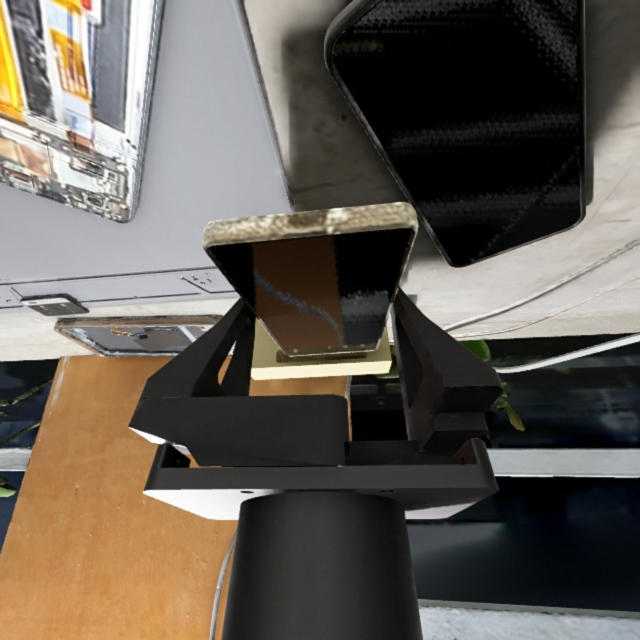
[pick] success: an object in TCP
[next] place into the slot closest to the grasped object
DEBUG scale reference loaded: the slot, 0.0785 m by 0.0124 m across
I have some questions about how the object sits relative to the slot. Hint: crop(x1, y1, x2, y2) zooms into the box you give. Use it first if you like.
crop(80, 30, 450, 400)
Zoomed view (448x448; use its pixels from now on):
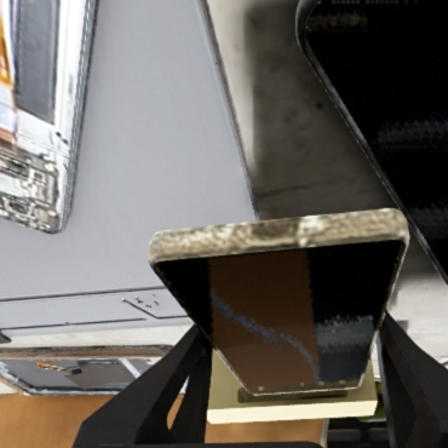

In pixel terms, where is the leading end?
[304, 385]

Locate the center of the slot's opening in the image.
[292, 392]

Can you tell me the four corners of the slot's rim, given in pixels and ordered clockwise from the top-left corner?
[238, 387], [346, 380], [348, 397], [237, 403]

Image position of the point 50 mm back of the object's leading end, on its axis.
[299, 362]

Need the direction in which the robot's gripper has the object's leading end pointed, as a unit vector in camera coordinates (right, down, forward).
[0.08, 0.34, 0.94]

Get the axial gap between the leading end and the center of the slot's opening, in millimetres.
8.1 mm

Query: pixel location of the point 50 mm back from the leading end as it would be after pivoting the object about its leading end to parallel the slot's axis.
[299, 351]

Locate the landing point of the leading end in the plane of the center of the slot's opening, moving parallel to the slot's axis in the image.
[304, 389]

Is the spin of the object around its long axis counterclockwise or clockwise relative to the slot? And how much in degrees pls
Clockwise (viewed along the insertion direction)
counterclockwise, 0.7 degrees

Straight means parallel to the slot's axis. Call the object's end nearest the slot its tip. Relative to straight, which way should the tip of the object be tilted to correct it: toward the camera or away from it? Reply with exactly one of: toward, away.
toward

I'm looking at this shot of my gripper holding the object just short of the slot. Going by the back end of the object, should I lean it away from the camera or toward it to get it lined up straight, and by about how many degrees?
Away from the camera, 8.1°
